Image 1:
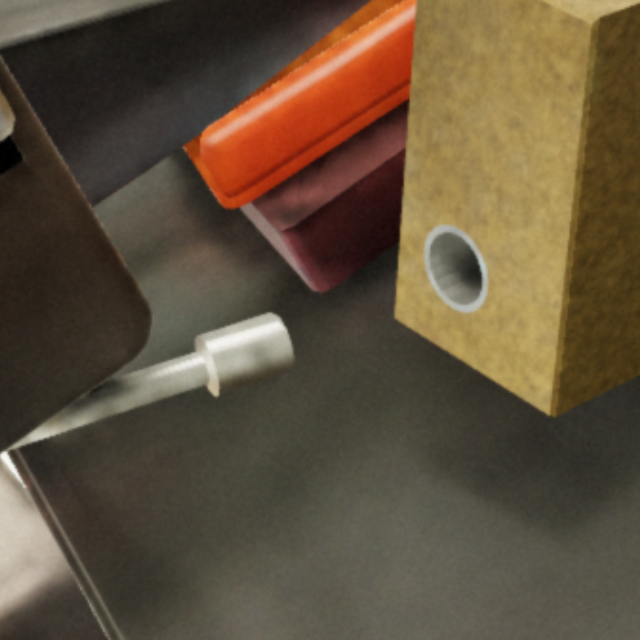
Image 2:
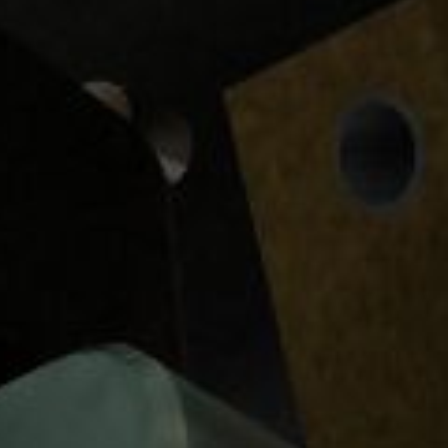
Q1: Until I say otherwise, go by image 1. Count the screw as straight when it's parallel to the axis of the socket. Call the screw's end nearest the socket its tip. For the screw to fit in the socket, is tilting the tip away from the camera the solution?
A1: Yes
